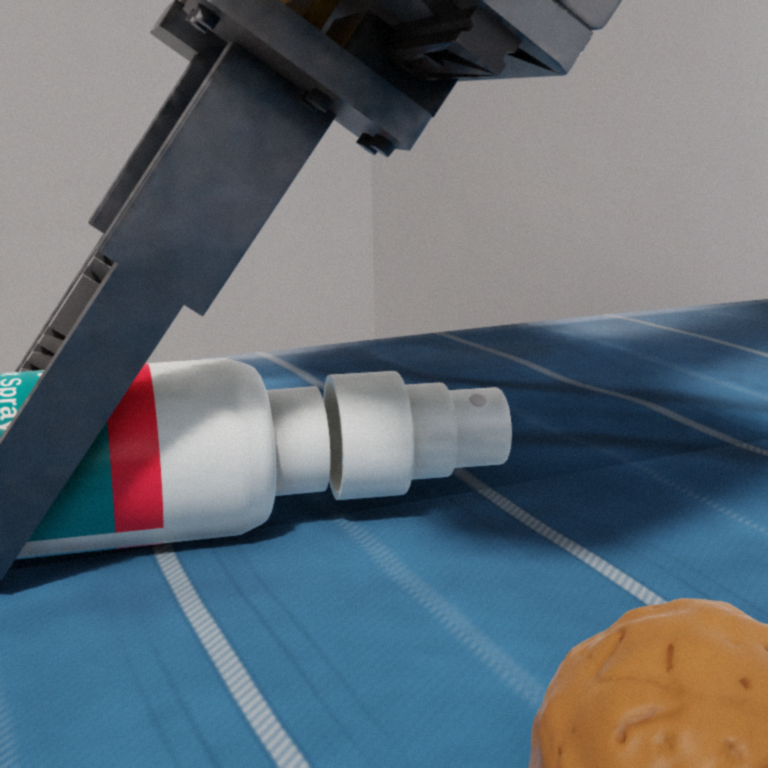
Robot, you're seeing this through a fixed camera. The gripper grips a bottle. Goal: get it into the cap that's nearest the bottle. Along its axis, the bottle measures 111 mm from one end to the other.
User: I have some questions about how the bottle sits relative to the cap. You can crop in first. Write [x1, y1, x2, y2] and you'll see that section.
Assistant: [100, 280, 420, 600]
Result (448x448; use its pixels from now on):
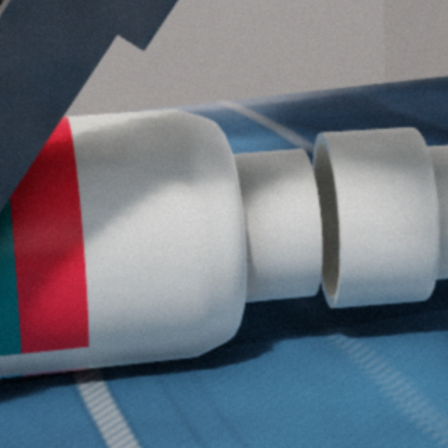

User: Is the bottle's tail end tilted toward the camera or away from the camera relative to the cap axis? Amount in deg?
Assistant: 3 degrees toward

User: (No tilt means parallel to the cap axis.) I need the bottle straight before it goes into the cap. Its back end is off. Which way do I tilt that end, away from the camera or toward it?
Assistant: Away from the camera.

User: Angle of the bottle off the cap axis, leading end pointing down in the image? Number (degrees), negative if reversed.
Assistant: -1
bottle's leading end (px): (306,222)
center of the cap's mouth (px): (325,220)
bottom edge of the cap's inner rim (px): (331,298)
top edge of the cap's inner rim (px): (320,142)
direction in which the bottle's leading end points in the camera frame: [0.97, -0.07, 0.24]
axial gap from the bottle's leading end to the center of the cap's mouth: 2.7 mm
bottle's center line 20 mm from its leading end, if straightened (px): (162,232)
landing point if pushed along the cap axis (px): (325,220)
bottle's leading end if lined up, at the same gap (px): (306,221)
